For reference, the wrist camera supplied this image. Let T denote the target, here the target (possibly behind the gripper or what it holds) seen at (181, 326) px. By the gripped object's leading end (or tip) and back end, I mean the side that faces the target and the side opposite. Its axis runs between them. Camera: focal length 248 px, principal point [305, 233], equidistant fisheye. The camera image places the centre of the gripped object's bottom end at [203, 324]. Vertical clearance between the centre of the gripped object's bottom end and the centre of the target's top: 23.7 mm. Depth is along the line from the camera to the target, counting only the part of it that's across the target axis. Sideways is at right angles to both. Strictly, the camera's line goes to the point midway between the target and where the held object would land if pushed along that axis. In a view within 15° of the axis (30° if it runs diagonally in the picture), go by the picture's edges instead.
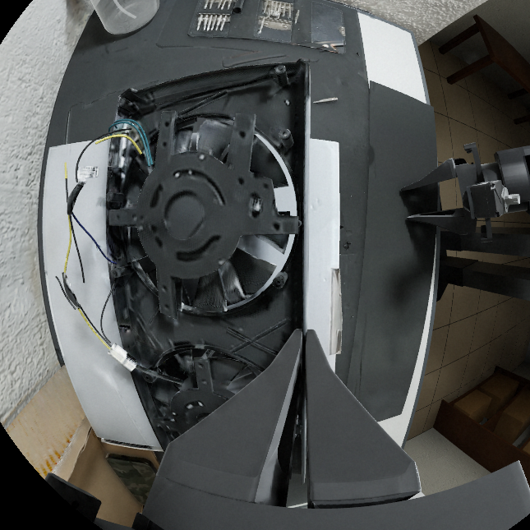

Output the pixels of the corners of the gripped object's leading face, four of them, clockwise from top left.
[132, 99], [310, 70], [305, 473], [172, 448]
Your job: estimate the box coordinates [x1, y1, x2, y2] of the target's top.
[48, 141, 343, 439]
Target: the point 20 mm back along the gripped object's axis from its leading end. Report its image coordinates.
[184, 341]
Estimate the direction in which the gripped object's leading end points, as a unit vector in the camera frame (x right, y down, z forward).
[0.05, -0.06, 1.00]
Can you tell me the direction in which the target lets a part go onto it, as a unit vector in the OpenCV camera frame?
[-0.29, -0.03, 0.96]
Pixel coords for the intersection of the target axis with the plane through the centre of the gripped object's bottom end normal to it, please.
[173, 344]
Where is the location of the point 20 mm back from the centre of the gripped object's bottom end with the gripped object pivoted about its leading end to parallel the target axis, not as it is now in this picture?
[199, 341]
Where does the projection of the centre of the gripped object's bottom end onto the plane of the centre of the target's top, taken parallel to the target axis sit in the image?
[207, 309]
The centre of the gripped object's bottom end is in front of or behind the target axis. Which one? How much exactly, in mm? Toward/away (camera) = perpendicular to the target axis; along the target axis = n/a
In front, 18 mm
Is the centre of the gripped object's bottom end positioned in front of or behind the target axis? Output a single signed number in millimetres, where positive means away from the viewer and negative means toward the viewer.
-18
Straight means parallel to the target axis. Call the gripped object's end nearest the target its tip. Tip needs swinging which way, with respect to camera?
Away from the camera.
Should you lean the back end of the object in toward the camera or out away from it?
toward
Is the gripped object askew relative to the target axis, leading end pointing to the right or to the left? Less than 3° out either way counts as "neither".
Right
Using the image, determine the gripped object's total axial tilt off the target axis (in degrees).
20°
